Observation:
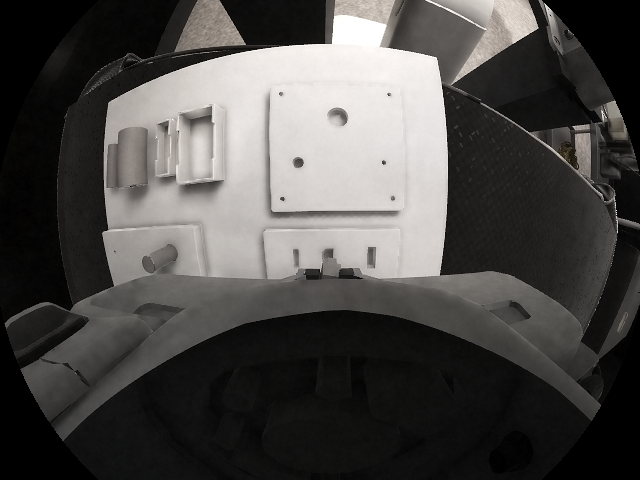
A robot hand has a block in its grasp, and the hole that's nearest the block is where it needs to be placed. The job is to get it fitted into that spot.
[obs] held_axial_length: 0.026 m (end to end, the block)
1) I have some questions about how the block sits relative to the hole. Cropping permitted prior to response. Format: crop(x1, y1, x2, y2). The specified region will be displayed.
crop(290, 190, 390, 290)
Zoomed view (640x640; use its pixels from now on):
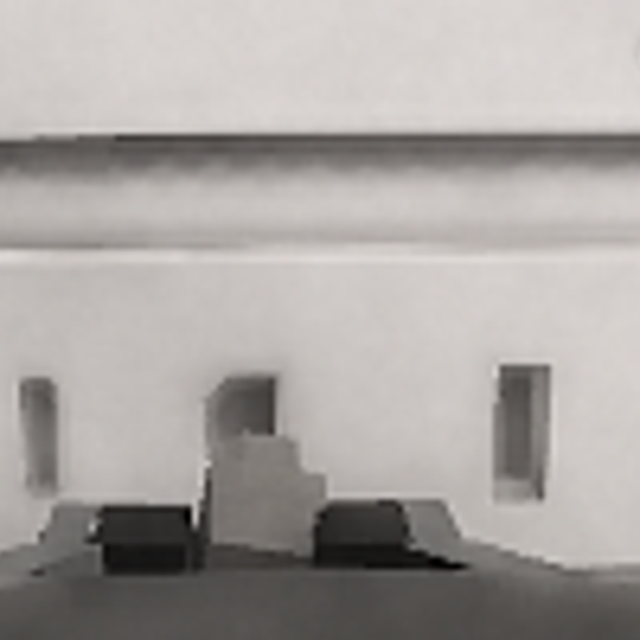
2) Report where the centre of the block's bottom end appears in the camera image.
[248, 494]
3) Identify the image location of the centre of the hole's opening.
[242, 442]
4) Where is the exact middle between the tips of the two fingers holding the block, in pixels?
[250, 566]
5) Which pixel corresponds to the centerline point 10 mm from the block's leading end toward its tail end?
[248, 544]
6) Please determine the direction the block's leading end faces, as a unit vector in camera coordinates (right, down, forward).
[0.02, -0.44, 0.90]
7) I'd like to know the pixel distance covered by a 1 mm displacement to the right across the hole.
7.6
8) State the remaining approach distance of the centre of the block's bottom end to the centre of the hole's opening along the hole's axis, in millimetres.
Unclear at this size: roughly 18 to 38 mm. A closer look would settle it.
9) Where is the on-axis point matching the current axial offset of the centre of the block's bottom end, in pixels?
[247, 510]
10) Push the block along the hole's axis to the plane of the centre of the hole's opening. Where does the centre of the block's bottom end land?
[242, 428]
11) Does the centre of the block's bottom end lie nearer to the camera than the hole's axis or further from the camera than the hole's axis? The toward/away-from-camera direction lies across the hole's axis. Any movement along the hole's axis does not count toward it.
Nearer
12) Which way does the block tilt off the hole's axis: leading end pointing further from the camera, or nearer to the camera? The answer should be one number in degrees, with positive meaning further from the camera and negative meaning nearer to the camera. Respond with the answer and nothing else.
-12
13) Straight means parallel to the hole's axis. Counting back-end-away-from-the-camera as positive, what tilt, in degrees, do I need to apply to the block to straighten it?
-12 degrees
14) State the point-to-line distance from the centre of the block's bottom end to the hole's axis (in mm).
2 mm
